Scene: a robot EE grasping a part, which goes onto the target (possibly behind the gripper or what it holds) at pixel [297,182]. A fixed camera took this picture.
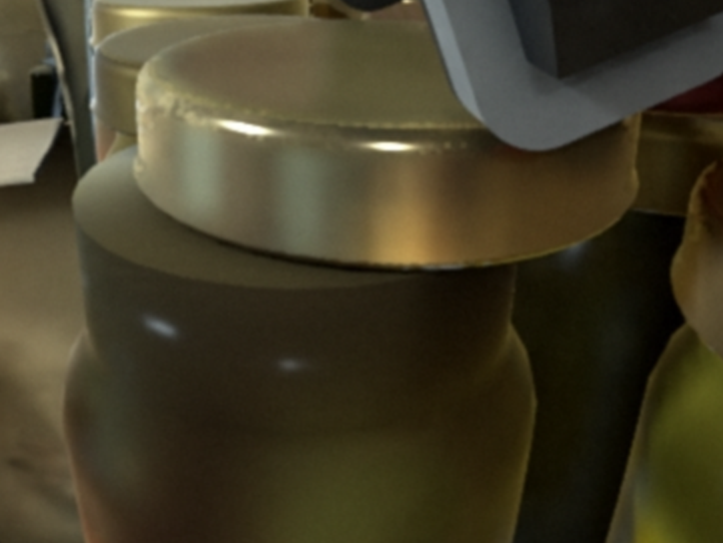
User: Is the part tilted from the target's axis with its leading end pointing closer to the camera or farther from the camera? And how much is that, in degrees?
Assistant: closer, 0.2°

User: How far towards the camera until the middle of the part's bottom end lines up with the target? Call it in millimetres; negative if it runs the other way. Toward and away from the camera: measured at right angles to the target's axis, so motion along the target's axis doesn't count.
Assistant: 5.9

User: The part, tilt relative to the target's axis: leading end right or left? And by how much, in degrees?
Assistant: right, 0.1°

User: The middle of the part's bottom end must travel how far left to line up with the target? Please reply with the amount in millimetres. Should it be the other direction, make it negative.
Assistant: 8.7

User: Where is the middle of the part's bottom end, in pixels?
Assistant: (386, 160)

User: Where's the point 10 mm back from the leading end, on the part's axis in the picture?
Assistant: (389, 64)

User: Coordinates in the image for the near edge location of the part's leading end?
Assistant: (399, 272)

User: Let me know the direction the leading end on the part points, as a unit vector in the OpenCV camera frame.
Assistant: [-0.01, 0.94, 0.35]

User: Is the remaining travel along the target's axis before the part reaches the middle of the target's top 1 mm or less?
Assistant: yes

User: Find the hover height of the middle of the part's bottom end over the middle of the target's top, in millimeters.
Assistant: 0.4 mm

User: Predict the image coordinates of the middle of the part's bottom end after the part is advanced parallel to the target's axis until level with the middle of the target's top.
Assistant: (386, 164)

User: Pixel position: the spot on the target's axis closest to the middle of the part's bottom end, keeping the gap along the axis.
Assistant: (297, 178)

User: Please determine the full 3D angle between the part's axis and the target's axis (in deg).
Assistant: 0.2°
